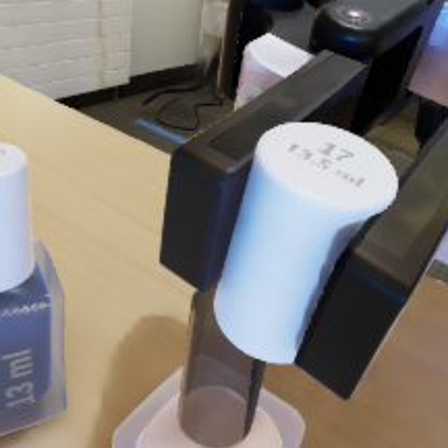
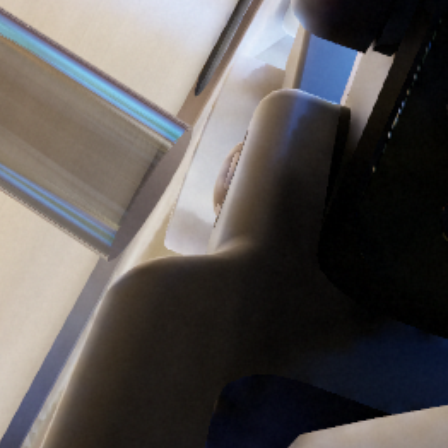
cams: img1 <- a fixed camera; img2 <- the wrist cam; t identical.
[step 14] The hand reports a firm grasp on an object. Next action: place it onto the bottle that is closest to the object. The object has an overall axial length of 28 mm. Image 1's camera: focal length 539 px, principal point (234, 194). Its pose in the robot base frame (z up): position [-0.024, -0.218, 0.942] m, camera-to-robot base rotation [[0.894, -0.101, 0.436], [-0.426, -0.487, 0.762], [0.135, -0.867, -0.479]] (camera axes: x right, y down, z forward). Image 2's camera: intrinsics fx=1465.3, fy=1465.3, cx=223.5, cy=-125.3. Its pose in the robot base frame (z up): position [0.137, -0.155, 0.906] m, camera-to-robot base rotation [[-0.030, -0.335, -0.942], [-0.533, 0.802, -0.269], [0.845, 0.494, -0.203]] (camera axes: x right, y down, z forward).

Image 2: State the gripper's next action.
Tilt the object's rear end 10.2° down in the image and 2.3° towards the camera, pivoting on its leading end. Shift the object 5.5 mm down in the image and 2.8 mm away from the camera. Then guide it straight on.
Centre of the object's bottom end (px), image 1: (272, 312)
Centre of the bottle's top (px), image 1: (235, 304)
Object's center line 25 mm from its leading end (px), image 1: (322, 176)
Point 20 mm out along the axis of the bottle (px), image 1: (255, 188)
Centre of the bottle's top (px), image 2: (151, 194)
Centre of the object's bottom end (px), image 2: (203, 148)
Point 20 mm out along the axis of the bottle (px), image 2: (355, 325)
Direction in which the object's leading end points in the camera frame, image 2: [-0.93, -0.35, 0.13]
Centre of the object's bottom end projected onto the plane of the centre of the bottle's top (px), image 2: (182, 135)
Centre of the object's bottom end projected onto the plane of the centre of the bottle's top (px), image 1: (270, 322)
